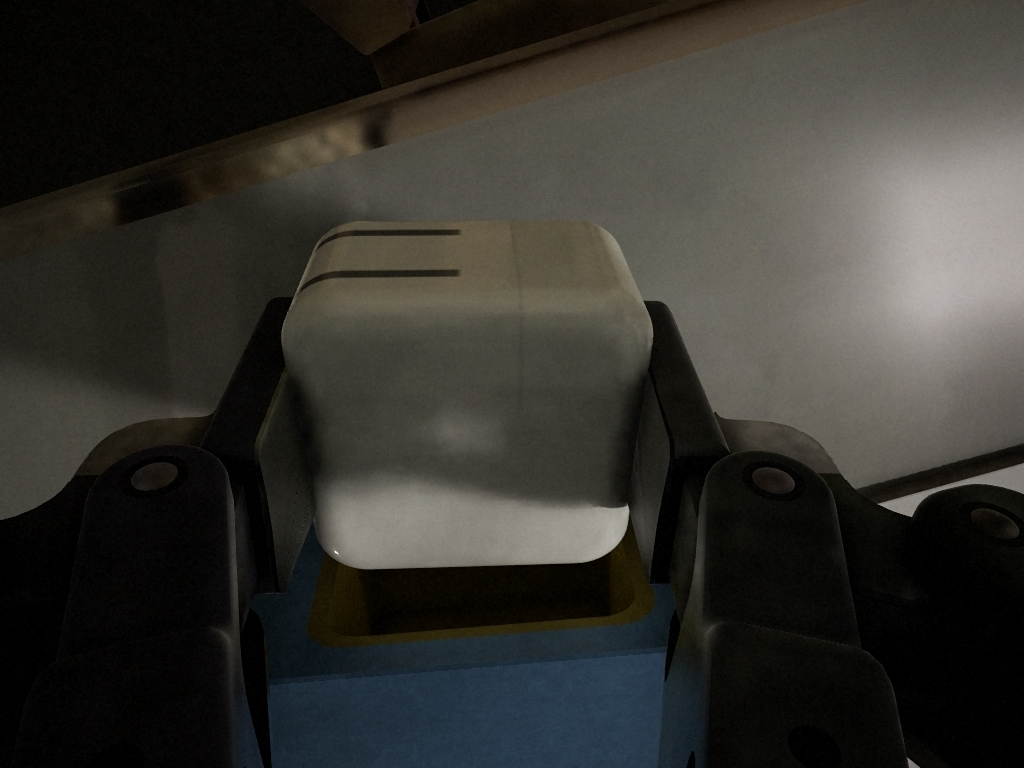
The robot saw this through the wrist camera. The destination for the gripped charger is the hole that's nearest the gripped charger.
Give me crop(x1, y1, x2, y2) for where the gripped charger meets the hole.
crop(140, 168, 740, 768)
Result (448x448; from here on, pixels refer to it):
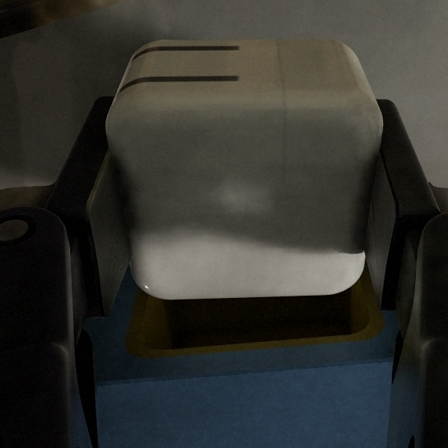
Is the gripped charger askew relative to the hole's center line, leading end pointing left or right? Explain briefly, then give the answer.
Leading end at [248, 256]
30 mm back along its center line: [246, 136]
If it were straight, that would be at [235, 131]
The difference has a component of 10.4 px right
At about 5.38 px/mm, that's 10.4 / 5.38 = 1.9 mm
Its rear end leans asin(1.9 / 30) = 4° that way, so its leading end points left
Answer: left
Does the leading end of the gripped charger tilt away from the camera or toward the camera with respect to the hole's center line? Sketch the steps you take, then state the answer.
Leading end at [248, 256]
30 mm back along its center line: [246, 136]
If it were straight, that would be at [235, 131]
The difference has a component of 5.6 px toward the camera
At about 2.39 px/mm, that's 5.6 / 2.39 = 2.3 mm
Its rear end leans asin(2.3 / 30) = 4° that way, so its leading end points away from the camera
Answer: away
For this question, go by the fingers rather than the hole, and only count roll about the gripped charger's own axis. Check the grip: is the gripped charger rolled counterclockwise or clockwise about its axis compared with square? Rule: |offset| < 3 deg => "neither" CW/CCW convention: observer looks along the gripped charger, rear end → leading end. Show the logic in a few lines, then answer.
Across its leading end, its midline runs from [156, 259] to [339, 254]
Square in the fingers, that would run from [156, 258] to [339, 255]
So it's rolled about 1° counterclockwise
Answer: neither
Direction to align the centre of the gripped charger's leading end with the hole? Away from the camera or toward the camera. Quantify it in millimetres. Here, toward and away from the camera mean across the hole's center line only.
toward, 0.1 mm
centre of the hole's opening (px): [254, 288]
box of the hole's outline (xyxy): [136, 238, 374, 352]
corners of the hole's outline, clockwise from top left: [157, 253], [348, 238], [374, 332], [136, 352]
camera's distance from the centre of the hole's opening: 12.7 cm
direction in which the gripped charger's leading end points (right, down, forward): [-0.01, 0.83, 0.55]
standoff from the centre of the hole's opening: 9.1 mm
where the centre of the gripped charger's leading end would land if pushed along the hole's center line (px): [252, 288]
